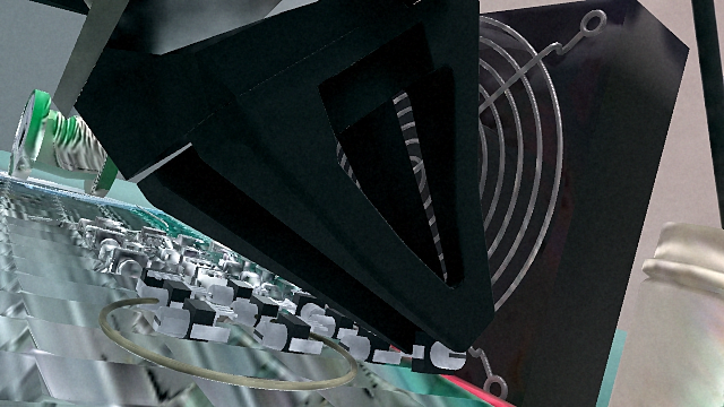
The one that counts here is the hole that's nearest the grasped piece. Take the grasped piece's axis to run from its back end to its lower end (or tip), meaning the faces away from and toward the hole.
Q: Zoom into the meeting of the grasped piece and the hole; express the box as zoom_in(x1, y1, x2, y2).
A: zoom_in(310, 187, 530, 407)
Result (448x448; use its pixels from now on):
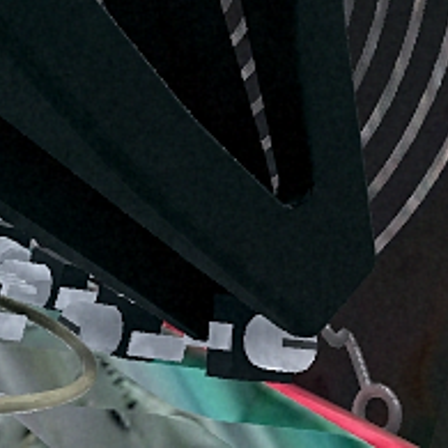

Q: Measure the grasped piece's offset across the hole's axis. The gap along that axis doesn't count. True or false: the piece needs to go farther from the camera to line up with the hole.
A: False

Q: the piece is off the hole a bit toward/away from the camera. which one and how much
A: away, 2.5 mm

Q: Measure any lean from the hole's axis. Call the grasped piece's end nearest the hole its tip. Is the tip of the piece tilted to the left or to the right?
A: The tip is tilted to the right.

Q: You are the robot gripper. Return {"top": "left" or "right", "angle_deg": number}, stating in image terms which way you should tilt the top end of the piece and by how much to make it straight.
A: {"top": "right", "angle_deg": 11.1}

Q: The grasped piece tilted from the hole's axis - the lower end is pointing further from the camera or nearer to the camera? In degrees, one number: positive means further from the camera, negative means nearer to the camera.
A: -9.8

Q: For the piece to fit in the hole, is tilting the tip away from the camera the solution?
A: Yes

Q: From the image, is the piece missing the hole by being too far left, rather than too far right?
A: No

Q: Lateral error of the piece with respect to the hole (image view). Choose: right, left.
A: Right
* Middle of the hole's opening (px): [223, 396]
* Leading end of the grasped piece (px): [248, 380]
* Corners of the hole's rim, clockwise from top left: [103, 359], [253, 378], [346, 434], [186, 417]
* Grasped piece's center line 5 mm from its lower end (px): [251, 337]
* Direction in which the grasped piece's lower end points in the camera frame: [-0.10, 0.97, -0.22]
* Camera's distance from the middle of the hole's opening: 15.2 cm
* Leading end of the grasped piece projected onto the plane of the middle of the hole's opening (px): [243, 397]
